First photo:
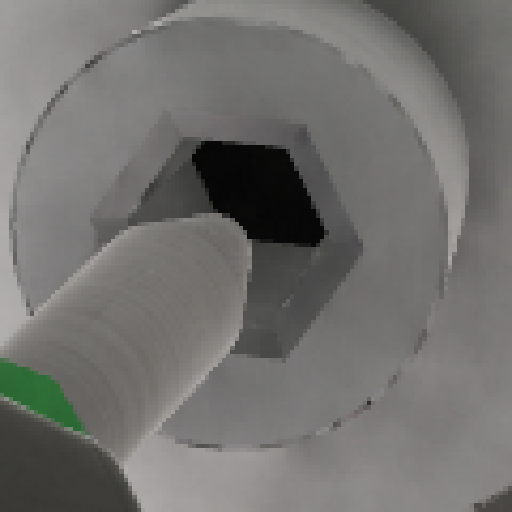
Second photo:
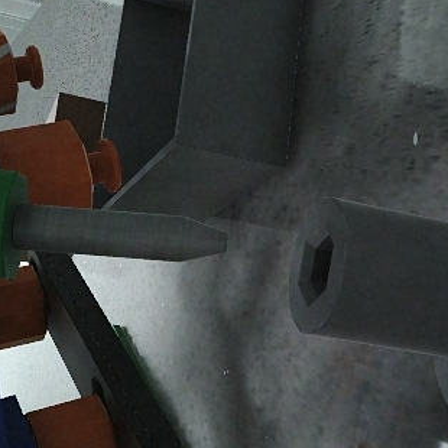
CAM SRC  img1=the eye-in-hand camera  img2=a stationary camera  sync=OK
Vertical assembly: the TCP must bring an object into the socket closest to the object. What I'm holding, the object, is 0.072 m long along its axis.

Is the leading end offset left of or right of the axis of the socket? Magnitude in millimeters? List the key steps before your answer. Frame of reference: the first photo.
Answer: Leading end at (220, 244), socket at (225, 234)
Gap along the axis ≈ 15.5 mm
Pushed straight in, it lands at (251, 206)
Its miss has a component of 25.2 px right
Scale that way ≈ 20.06 px/mm
Offset = 25.2 / 20.06 = 1.3 mm
Final answer: 1.3 mm right
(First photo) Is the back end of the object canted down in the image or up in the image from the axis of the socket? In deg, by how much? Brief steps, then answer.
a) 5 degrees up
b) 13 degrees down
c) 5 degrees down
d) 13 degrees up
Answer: Leading end at (220, 244)
20 mm back along its center line: (57, 409)
If it were straight, that would be at (172, 306)
The difference has a component of 112.7 px down in the image
At about 24.49 px/mm, that's 112.7 / 24.49 = 4.6 mm
Its back end leans asin(4.6 / 20) = 13° that way, so its leading end points up in the image
Final answer: b
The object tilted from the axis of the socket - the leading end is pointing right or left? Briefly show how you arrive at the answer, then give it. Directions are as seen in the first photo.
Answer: Leading end at (220, 244)
20 mm back along its center line: (57, 409)
If it were straight, that would be at (172, 306)
The difference has a component of 118.5 px left
At about 24.52 px/mm, that's 118.5 / 24.52 = 4.8 mm
Its back end leans asin(4.8 / 20) = 14° that way, so its leading end points right
Final answer: right
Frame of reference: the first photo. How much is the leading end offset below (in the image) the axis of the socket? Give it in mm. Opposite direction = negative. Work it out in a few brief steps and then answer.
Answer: Leading end at (220, 244), socket at (225, 234)
Gap along the axis ≈ 15.5 mm
Pushed straight in, it lands at (251, 206)
Its miss has a component of 29.4 px up in the image
Scale that way ≈ 19.83 px/mm
Offset = 29.4 / 19.83 = 1.5 mm
Final answer: -1.5
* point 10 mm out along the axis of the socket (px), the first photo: (205, 260)
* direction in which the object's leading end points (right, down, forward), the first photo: [0.49, -0.22, 0.84]
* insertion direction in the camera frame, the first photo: [0.27, 0.02, 0.96]
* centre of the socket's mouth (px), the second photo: (315, 264)
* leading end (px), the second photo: (227, 242)
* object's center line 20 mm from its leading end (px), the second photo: (95, 232)
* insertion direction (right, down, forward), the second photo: [0.92, 0.20, 0.32]
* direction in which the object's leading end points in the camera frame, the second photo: [1.00, 0.08, 0.02]
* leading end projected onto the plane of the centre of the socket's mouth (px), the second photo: (320, 260)
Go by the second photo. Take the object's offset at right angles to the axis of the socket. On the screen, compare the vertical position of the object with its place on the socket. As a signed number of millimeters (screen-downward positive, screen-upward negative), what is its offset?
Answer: -0.8 mm
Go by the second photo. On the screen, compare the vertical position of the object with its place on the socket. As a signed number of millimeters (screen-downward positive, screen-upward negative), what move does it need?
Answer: +0.8 mm
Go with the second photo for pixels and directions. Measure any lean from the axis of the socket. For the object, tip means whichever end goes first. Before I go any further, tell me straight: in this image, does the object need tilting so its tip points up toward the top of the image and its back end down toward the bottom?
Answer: No
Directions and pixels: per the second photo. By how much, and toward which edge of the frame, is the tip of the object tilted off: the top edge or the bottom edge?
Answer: 6° toward the top edge
